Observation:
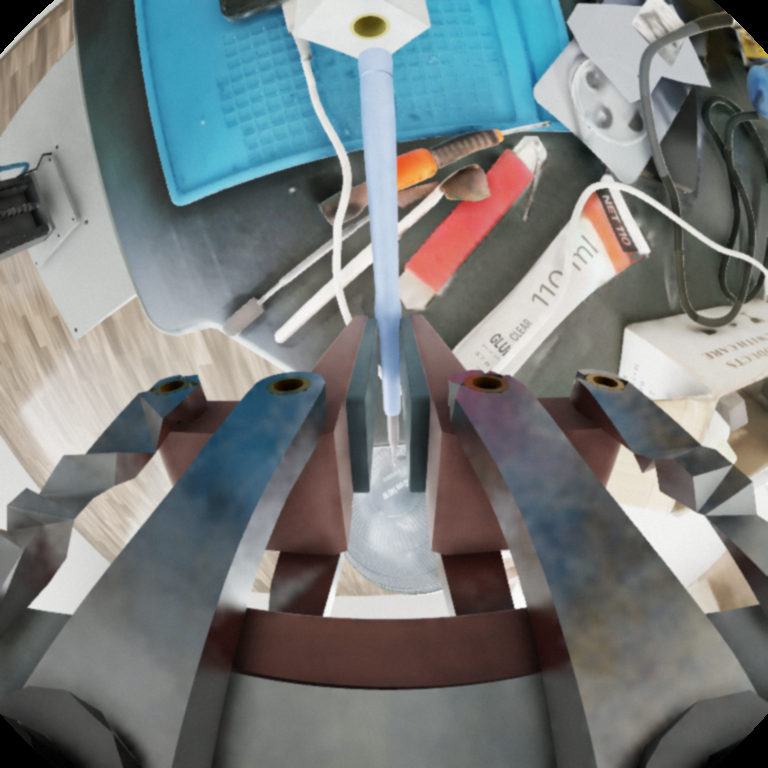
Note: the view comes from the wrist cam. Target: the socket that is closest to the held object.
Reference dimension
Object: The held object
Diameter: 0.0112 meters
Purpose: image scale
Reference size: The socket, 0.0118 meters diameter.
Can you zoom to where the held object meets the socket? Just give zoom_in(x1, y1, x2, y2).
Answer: zoom_in(260, 0, 470, 210)
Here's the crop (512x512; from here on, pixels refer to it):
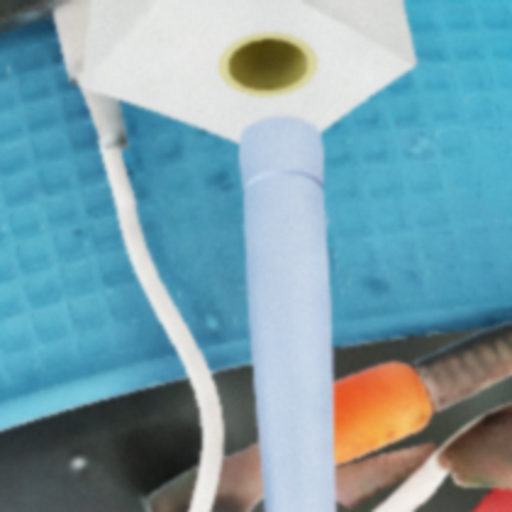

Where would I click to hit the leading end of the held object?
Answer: (279, 131)

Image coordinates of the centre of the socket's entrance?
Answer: (268, 65)

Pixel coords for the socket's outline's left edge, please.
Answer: (228, 68)

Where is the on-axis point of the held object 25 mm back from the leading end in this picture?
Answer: (288, 277)

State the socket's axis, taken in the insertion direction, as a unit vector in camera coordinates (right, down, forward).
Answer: [-0.05, -0.99, -0.14]

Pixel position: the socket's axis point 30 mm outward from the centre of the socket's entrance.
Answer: (276, 192)

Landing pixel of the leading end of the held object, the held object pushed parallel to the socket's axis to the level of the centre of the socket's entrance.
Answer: (273, 50)

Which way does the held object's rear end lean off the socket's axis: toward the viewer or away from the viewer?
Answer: Away

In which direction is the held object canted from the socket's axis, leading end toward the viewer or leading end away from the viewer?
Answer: Toward

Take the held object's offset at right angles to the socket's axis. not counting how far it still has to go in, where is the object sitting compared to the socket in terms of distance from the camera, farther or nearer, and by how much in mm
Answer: nearer, 3.2 mm
